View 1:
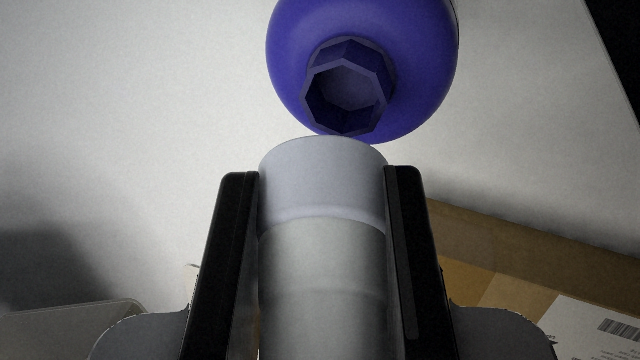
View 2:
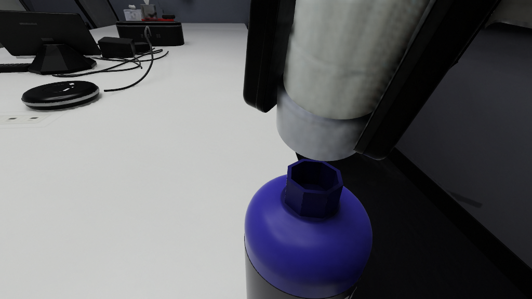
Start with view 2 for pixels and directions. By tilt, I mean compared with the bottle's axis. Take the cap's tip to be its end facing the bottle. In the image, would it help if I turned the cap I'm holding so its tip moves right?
Yes
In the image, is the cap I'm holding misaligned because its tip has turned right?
No
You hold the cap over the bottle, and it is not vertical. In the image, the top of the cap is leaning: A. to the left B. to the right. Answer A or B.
B
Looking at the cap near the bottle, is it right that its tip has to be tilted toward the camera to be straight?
Yes
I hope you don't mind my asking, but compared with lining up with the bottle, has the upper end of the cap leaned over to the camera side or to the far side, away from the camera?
Camera side
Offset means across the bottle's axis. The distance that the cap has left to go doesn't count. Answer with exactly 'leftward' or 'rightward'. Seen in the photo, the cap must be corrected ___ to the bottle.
rightward
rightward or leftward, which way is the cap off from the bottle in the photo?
leftward
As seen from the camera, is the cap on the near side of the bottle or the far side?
near
